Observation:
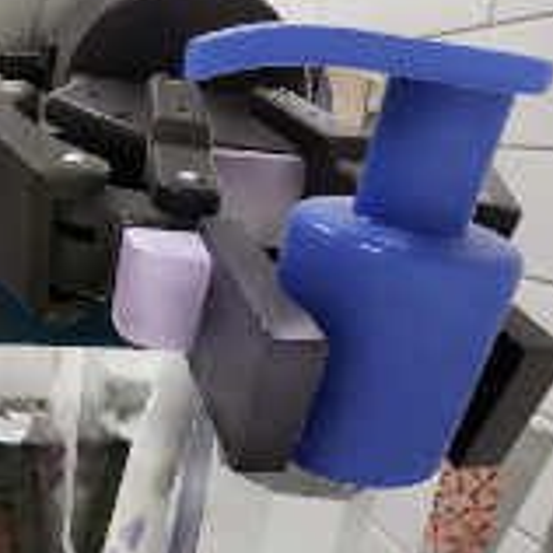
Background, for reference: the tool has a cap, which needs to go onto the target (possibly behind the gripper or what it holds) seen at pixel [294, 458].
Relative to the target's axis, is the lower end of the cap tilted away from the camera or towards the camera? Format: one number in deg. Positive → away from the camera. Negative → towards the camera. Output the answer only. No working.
9
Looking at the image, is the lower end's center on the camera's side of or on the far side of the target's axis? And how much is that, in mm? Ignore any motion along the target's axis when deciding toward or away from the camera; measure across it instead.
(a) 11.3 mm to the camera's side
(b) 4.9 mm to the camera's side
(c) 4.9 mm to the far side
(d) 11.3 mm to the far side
c
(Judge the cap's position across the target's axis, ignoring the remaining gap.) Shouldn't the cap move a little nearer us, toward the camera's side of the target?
Yes
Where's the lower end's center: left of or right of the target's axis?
right
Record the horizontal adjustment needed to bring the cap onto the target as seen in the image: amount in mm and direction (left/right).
5.6 mm left
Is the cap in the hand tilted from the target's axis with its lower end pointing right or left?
left
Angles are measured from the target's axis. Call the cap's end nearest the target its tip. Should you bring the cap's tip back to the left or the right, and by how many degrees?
The right, 4°
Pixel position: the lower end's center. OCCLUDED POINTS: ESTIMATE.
[340, 426]
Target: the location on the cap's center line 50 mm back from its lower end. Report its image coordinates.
[459, 60]
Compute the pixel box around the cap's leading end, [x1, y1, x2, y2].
[242, 376, 442, 490]
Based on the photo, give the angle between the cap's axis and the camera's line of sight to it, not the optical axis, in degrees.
61 deg
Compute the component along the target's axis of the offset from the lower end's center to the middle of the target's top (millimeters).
4.8 mm
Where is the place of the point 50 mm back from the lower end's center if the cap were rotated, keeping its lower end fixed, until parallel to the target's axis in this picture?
[426, 62]
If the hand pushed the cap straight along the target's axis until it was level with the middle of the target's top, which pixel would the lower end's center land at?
[333, 454]
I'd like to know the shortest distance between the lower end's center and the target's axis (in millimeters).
7.4 mm
